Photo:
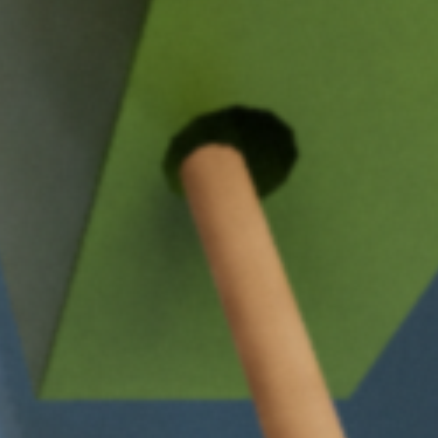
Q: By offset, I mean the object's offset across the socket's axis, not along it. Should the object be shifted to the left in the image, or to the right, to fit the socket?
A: It should be shifted to the right.

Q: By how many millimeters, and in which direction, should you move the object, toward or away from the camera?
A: 2.8 mm away from the camera
